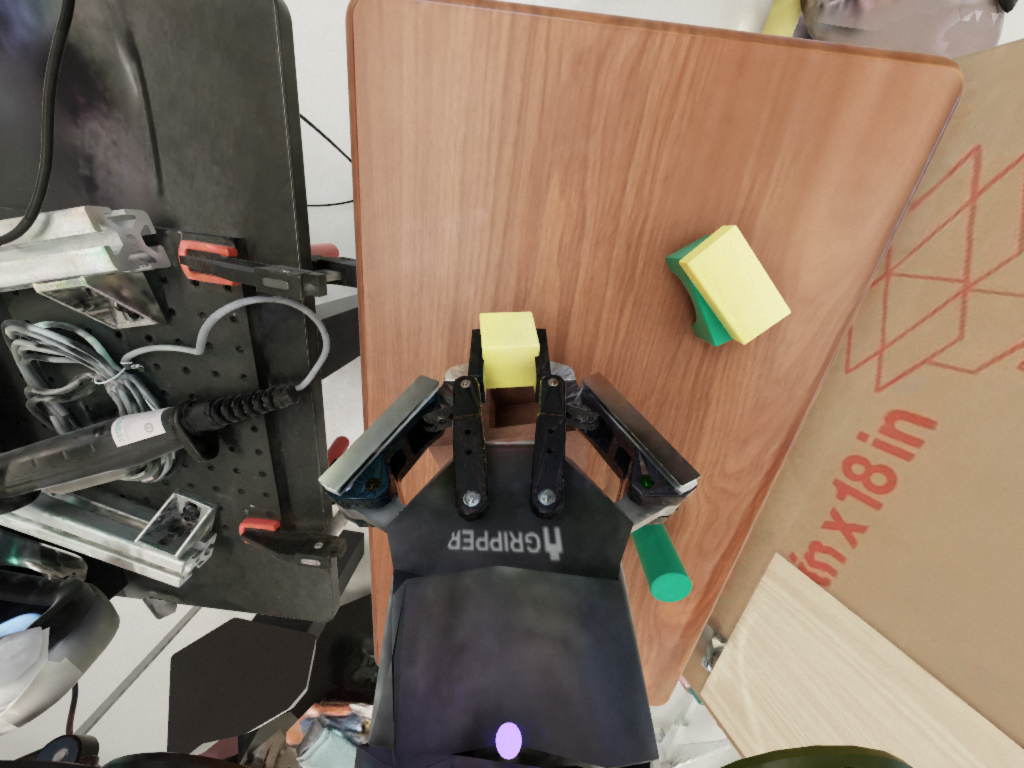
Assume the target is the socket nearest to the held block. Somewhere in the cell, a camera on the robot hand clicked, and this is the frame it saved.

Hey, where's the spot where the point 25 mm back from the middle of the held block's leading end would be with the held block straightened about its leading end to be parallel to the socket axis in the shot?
[499, 333]
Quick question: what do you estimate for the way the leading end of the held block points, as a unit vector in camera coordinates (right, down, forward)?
[-0.03, 0.69, 0.72]
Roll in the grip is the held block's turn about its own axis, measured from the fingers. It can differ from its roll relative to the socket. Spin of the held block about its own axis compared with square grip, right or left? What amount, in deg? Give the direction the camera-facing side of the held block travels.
Right, 5.1°
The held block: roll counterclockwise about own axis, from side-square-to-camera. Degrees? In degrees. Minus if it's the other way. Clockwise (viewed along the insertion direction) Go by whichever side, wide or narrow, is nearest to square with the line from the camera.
6.3
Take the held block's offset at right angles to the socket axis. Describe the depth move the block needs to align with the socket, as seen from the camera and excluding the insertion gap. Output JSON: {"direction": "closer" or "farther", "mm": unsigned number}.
{"direction": "closer", "mm": 7.0}
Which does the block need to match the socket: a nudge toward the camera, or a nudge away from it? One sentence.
It needs a nudge toward the camera.
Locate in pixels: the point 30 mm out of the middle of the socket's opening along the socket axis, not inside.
[506, 367]
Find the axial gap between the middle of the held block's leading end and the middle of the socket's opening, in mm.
22.4 mm
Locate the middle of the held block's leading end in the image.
[508, 369]
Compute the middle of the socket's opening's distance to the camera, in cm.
20.9 cm
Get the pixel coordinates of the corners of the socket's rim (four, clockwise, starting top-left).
[490, 389], [539, 382], [543, 422], [488, 428]
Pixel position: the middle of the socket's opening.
[514, 404]
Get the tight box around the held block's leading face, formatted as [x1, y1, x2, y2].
[482, 351, 536, 389]
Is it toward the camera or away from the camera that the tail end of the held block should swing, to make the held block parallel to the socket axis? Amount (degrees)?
Away, 4.1°
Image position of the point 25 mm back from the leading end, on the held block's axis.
[509, 334]
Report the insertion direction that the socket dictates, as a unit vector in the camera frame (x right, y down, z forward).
[0.17, 0.71, 0.68]
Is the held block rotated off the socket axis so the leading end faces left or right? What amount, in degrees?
Left, 10.8°
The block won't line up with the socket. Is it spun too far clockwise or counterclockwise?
It's spun 4.6° too far counterclockwise.
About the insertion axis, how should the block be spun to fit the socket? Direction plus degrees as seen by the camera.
CW 4.6°
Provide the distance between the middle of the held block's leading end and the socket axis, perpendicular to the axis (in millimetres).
7.1 mm
